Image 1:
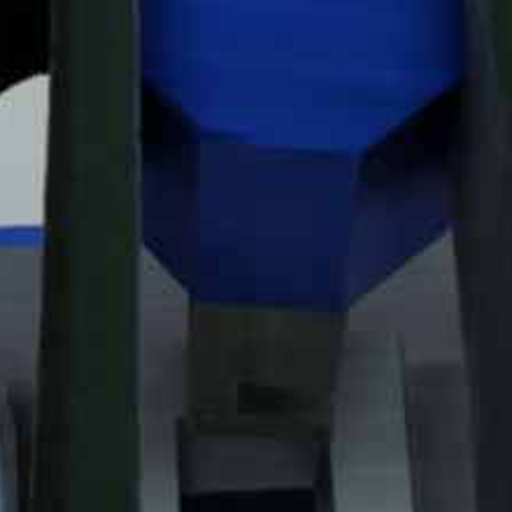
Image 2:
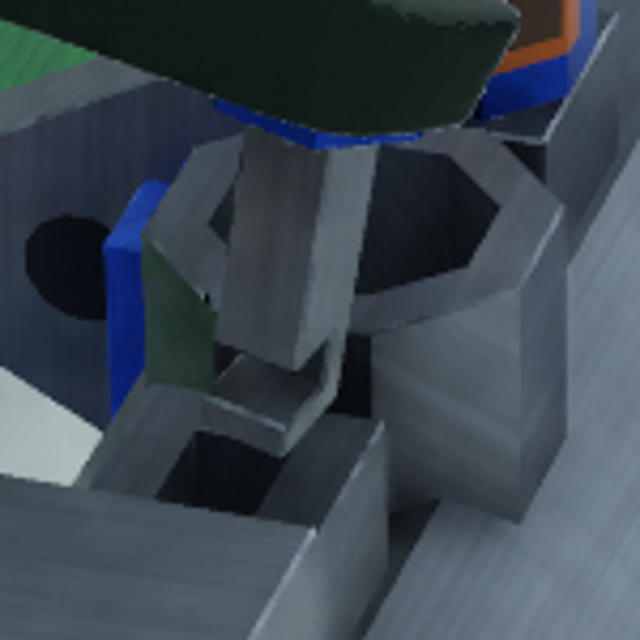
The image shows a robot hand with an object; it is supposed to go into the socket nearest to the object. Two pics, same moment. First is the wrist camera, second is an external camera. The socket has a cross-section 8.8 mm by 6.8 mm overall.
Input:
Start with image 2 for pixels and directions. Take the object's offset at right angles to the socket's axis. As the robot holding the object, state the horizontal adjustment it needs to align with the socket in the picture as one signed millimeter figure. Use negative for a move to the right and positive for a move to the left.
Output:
+2.9 mm

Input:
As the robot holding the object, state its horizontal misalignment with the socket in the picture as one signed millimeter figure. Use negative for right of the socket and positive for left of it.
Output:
-2.9 mm

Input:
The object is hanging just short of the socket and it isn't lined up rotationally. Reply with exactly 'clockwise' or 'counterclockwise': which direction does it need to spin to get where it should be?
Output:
counterclockwise

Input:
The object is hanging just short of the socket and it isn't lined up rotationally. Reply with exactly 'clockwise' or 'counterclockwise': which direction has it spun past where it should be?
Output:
clockwise

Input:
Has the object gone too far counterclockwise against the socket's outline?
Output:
No

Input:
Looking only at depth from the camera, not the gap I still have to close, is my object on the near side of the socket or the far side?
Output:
It's on the near side.

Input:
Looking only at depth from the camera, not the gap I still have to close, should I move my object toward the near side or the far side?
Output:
Toward the far side.

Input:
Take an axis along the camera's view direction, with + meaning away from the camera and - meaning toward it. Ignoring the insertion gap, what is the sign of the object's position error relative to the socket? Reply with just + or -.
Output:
-

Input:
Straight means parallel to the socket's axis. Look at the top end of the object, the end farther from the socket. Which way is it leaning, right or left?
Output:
Right

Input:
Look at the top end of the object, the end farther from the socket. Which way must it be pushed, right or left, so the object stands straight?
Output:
Left

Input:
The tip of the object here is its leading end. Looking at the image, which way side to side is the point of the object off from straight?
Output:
Left

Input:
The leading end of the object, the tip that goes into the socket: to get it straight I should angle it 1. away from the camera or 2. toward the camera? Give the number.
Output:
2

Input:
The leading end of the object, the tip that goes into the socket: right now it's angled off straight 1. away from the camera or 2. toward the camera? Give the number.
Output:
1

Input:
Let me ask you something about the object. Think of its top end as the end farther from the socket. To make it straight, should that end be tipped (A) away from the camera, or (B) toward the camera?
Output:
A
